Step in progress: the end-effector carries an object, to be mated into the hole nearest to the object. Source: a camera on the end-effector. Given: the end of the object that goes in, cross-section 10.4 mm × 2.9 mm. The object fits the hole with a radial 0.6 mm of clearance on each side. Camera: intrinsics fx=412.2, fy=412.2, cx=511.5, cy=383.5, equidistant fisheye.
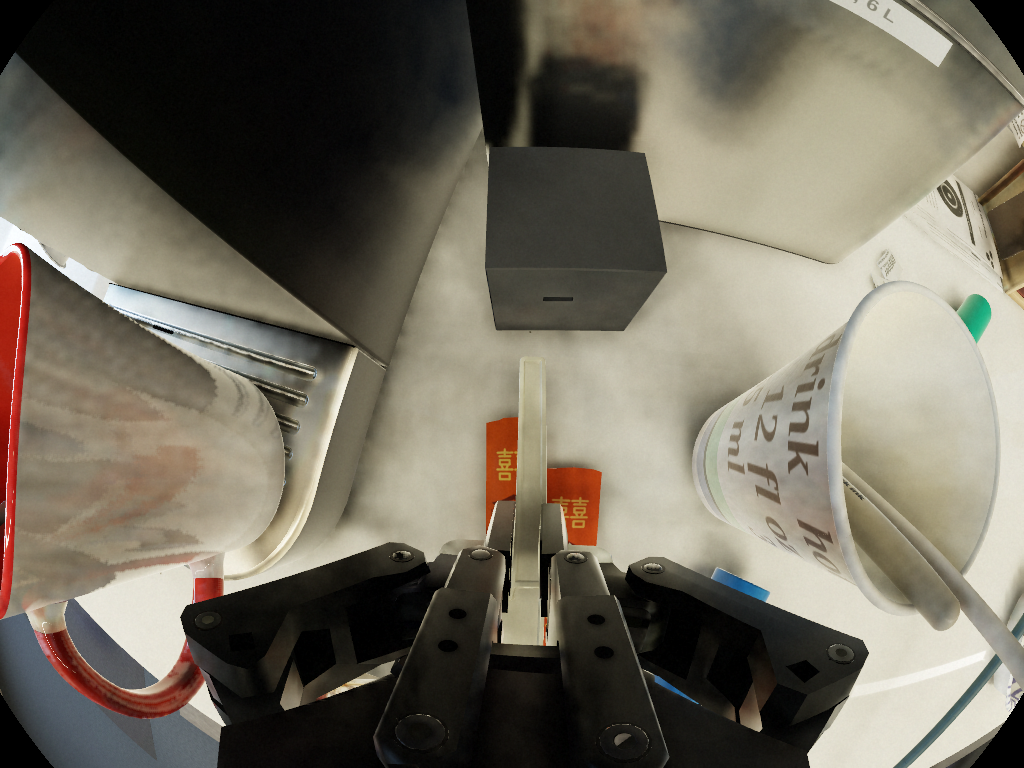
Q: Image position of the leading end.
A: (532, 357)
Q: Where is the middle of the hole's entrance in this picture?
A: (558, 299)
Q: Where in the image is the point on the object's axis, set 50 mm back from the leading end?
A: (531, 494)
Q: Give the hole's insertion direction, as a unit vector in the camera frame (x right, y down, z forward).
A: [0.00, -0.98, 0.20]
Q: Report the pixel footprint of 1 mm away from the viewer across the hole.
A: 1.0
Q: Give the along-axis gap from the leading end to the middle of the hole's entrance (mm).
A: 22.5 mm
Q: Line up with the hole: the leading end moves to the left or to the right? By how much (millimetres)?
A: Right, 10.1 mm
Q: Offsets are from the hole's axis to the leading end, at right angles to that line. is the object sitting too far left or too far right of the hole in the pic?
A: too far left
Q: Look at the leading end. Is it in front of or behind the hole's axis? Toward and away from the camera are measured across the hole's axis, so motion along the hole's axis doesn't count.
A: Behind
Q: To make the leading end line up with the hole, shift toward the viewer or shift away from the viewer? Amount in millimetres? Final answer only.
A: Toward, 1.8 mm
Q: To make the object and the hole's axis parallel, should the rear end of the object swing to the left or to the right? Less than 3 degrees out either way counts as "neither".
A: neither
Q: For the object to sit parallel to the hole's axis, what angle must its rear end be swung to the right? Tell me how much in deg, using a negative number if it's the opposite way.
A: 1
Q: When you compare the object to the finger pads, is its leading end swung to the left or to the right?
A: Left
